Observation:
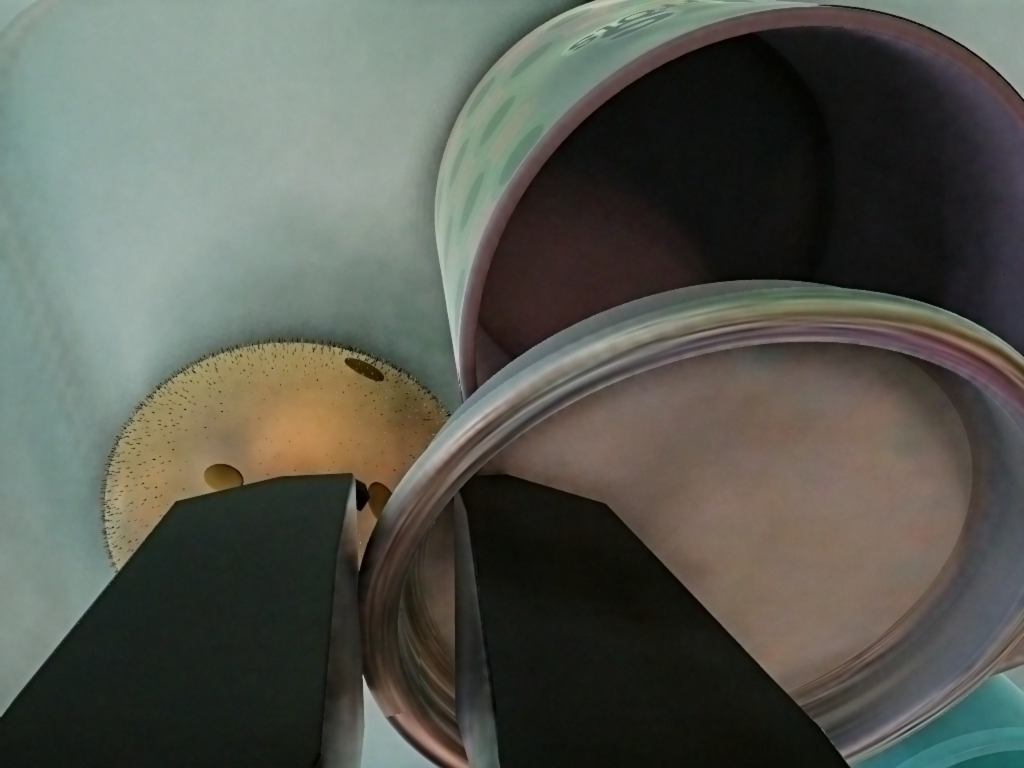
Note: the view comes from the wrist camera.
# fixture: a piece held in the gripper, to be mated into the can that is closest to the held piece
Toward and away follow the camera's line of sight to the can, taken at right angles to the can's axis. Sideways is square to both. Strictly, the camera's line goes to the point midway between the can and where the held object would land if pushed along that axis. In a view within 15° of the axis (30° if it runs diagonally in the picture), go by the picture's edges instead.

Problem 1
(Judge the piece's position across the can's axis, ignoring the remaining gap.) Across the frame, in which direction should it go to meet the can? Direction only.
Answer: right

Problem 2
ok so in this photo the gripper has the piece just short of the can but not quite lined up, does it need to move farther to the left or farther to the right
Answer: farther to the right

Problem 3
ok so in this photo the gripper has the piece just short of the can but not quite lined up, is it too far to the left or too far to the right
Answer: too far to the left

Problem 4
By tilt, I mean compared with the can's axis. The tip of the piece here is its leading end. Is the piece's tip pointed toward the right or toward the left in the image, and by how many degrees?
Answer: Toward the right, 7°

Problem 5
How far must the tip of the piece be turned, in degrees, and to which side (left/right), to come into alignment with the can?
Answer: 7 degrees, left

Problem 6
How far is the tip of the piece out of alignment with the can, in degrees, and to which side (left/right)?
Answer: 7 degrees, right

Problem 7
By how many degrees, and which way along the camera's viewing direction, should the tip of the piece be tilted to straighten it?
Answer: 10° away from the camera

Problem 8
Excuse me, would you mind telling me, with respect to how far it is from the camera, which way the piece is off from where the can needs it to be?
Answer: Too far from the camera

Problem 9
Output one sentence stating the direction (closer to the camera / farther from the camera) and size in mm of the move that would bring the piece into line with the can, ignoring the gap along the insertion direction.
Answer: Move it 7.8 mm closer to the camera.
